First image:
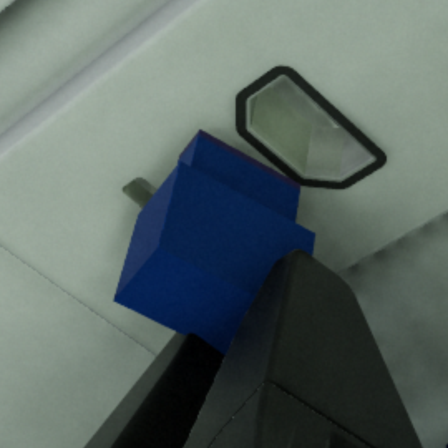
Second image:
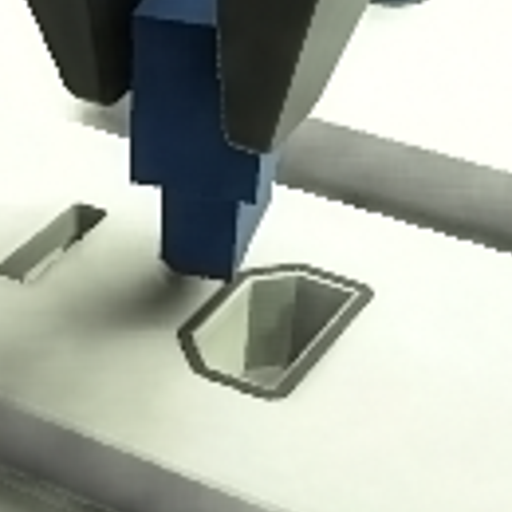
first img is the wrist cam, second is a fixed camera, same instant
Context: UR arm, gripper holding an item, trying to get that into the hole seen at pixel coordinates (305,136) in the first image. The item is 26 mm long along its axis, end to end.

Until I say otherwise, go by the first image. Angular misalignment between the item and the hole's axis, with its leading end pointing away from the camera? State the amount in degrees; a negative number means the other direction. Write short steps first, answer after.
If it were straight, the item would be seen about 43° from end-on
It's seen about 42° from end-on
Its back end leans 43 - 42 = 1° closer to the camera, so its leading end points farther from the camera
Answer: 1

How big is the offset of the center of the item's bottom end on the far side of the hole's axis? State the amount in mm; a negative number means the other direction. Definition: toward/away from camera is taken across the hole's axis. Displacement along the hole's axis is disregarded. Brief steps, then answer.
The first image: leading end at (237, 174), hole at (305, 136)
The second image: leading end at (214, 232), hole at (270, 323)
Let g be the gap along the axis, d the offset away from the first image's camera, and s the offset to the right in the first image
s ≈ -8.6 mm
In the first image it looks 6.8 mm out along the axis: 0.65 g + 0.76 d + 0.03 s = 6.8
In the second image it looks 8.7 mm out along the axis: 0.82 g - 0.14 d - 0.56 s = 8.7
Solving: g = 5.5 mm, d = 4.6 mm
Answer: 4.6

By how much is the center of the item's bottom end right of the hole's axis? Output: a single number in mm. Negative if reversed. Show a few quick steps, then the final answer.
Leading end at (237, 174), hole at (305, 136)
Gap along the axis ≈ 5.5 mm
Pushed straight in, it lands at (242, 149)
Its miss has a component of 60.0 px left
Scale that way ≈ 7.0 px/mm
Offset = 60.0 / 7.0 = 8.6 mm
Answer: -8.6

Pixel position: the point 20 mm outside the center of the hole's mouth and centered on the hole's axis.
(290, 235)

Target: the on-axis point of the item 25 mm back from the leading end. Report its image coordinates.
(209, 304)

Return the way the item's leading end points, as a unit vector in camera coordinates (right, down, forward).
[0.09, -0.69, 0.72]

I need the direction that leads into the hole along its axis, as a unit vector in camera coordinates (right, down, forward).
[0.09, -0.70, 0.71]

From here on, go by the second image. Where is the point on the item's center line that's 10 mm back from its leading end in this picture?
(221, 142)

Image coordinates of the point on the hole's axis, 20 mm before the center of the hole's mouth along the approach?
(287, 140)

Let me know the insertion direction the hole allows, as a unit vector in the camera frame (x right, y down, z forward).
[0.01, 0.72, 0.70]

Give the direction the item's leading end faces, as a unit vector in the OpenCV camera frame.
[0.00, 0.72, 0.70]

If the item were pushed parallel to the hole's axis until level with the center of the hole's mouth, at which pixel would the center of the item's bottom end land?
(212, 278)

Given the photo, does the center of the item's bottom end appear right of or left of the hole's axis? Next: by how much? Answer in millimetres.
Left, 6.2 mm
